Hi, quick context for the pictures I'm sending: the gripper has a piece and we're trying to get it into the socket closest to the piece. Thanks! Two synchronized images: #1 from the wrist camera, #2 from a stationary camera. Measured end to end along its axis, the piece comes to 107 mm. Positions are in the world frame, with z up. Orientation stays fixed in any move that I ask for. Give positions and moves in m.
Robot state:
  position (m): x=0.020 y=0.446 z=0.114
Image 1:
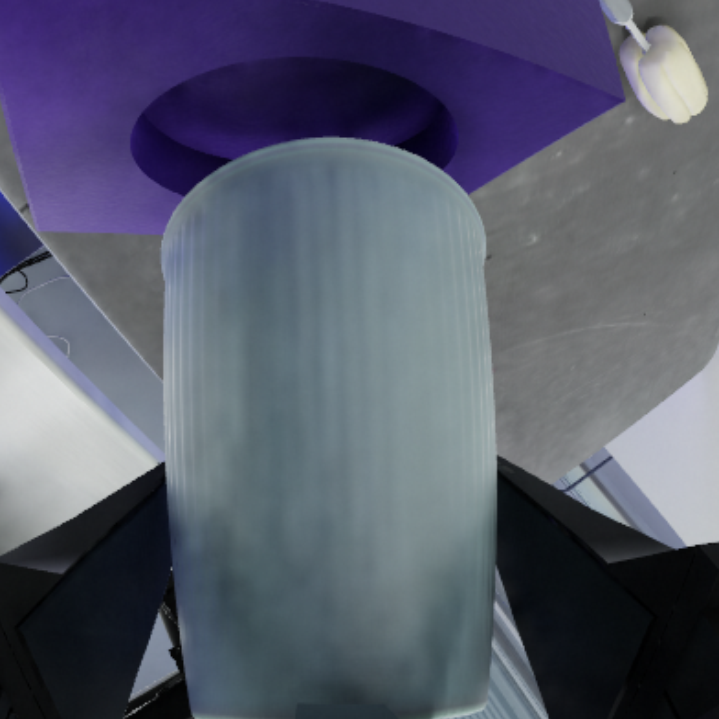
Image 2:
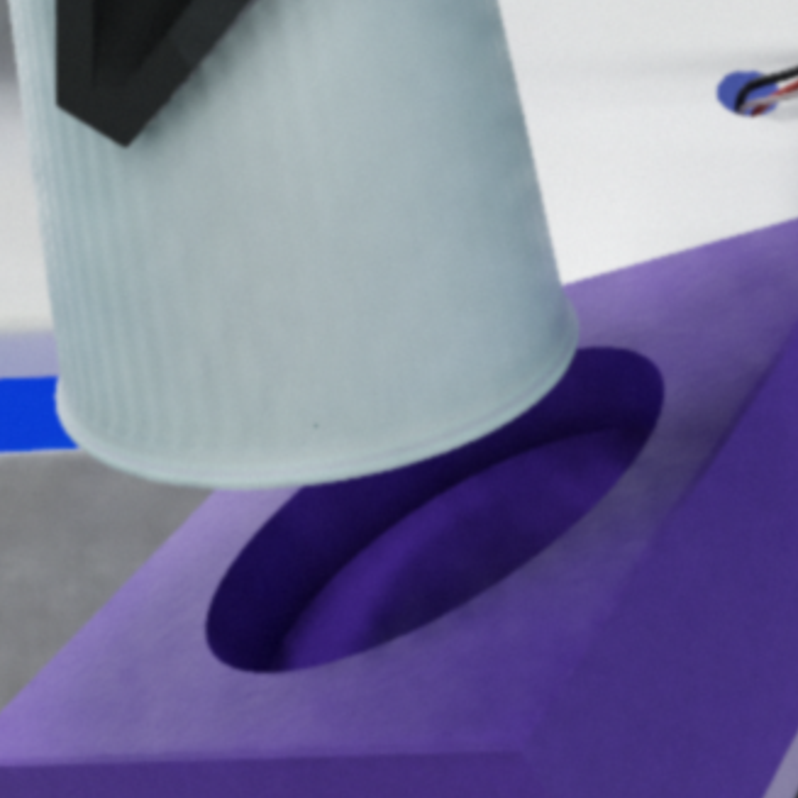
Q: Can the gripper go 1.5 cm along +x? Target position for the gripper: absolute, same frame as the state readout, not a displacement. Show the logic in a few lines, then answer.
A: Now at x=0.020 y=0.446 z=0.114
Move by x=0.015 y=0.000 z=0.000
x: 0.020 + 0.015 = 0.035
y: 0.446 + 0.000 = 0.446
z: 0.114 + 0.000 = 0.114
Final answer: x=0.035 y=0.446 z=0.114
